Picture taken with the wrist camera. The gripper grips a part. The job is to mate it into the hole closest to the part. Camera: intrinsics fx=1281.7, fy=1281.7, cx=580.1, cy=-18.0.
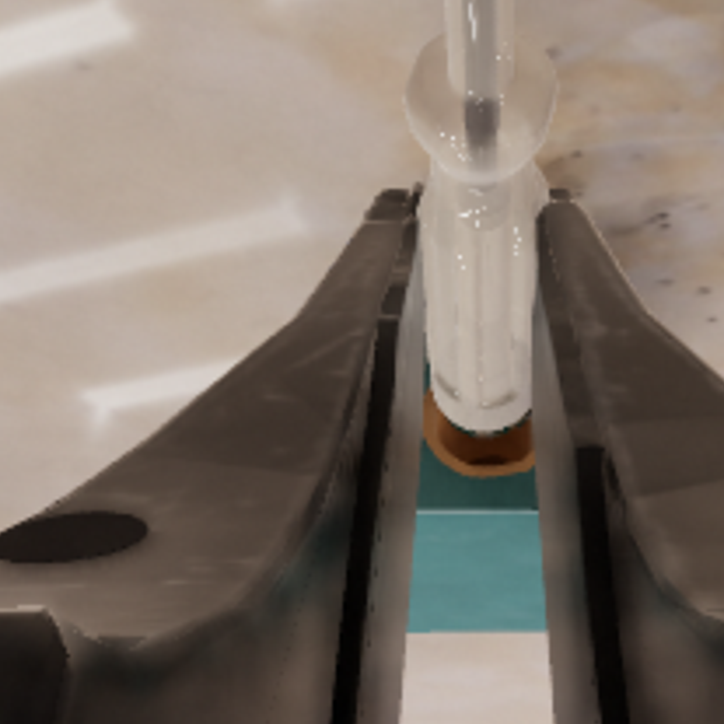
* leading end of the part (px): [486, 396]
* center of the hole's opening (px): [489, 414]
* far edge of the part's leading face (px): [484, 352]
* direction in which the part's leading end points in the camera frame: [-0.05, 0.64, 0.77]
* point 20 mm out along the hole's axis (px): [487, 344]
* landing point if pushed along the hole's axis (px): [487, 428]
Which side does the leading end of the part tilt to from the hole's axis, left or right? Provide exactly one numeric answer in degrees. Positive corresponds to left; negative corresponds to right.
0
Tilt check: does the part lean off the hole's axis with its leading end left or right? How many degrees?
0°
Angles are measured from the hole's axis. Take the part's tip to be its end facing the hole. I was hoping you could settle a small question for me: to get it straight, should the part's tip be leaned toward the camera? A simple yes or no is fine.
Yes
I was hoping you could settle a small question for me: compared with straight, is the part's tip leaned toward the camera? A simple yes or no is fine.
No
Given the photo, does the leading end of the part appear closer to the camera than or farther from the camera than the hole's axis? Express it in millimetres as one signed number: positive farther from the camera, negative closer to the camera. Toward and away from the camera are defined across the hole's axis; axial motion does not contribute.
-2.1
